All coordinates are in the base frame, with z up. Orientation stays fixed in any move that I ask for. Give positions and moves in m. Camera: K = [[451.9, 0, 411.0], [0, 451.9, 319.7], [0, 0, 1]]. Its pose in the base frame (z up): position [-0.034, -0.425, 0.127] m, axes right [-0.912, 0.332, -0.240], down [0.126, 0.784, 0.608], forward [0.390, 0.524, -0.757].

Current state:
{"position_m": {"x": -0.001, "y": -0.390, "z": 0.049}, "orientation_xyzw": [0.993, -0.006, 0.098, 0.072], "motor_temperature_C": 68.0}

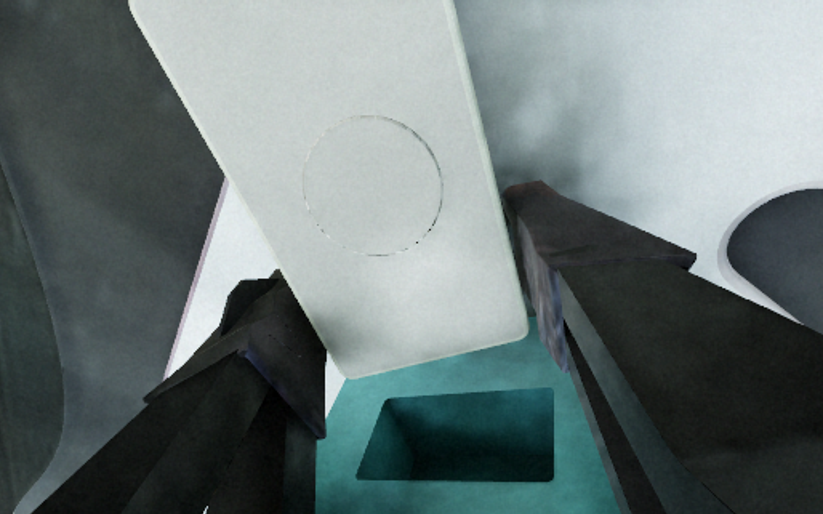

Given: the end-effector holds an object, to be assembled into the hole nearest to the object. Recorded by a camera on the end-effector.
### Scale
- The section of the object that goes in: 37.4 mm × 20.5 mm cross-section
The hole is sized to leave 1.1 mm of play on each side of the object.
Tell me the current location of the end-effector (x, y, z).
{"x": -0.001, "y": -0.390, "z": 0.049}
